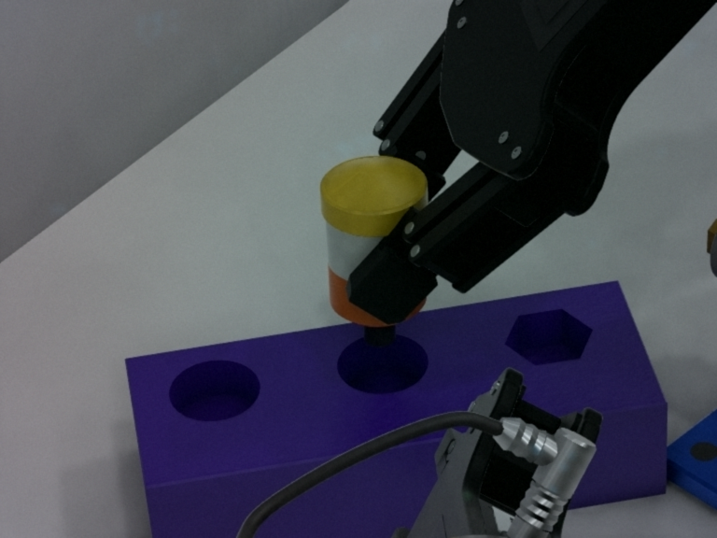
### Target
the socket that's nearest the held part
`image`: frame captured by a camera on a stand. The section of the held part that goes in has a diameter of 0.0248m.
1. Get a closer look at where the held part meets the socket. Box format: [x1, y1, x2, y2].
[240, 160, 550, 470]
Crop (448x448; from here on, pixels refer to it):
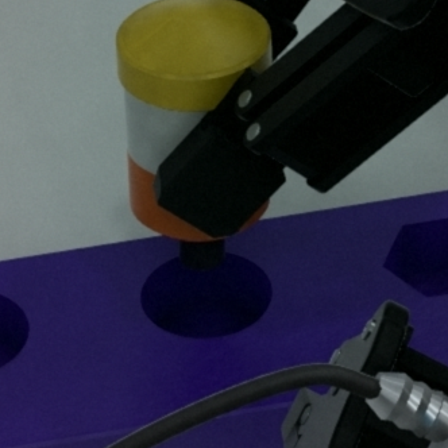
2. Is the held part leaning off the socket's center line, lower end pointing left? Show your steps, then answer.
Lower end at (202, 259)
50 mm back along its center line: (193, 43)
If it were straight, that would be at (187, 55)
The difference has a component of 7.2 px right
At about 5.38 px/mm, that's 7.2 / 5.38 = 1.3 mm
Its back end leans asin(1.3 / 50) = 1° that way, so its lower end points left
Final answer: yes
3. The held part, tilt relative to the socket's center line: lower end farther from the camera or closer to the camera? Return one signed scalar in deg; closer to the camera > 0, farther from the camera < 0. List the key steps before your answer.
If it were straight, the held part would be seen about 49° from end-on
It's seen about 54° from end-on
Its back end leans 54 - 49 = 5° farther from the camera, so its lower end points closer to the camera
Final answer: +5
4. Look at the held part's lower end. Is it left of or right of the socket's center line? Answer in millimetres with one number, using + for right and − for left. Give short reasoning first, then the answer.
Lower end at (202, 259), socket at (206, 294)
Gap along the axis ≈ 9.4 mm
Pushed straight in, it lands at (205, 295)
Its miss has a component of 1.4 px left
Scale that way ≈ 5.11 px/mm
Offset = 1.4 / 5.11 = 0.3 mm
Final answer: -0.3
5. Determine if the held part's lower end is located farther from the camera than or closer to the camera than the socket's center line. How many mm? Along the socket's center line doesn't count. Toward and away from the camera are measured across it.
0.3 mm closer
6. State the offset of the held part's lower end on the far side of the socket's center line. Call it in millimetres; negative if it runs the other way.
-0.3
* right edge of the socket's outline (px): (272, 289)
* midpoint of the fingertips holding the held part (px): (171, 162)
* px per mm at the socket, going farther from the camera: 3.4
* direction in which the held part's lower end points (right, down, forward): [0.04, 0.82, 0.57]
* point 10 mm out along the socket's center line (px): (203, 255)
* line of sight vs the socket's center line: 49°
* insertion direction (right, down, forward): [0.06, 0.77, 0.63]
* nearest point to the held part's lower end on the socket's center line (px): (203, 257)
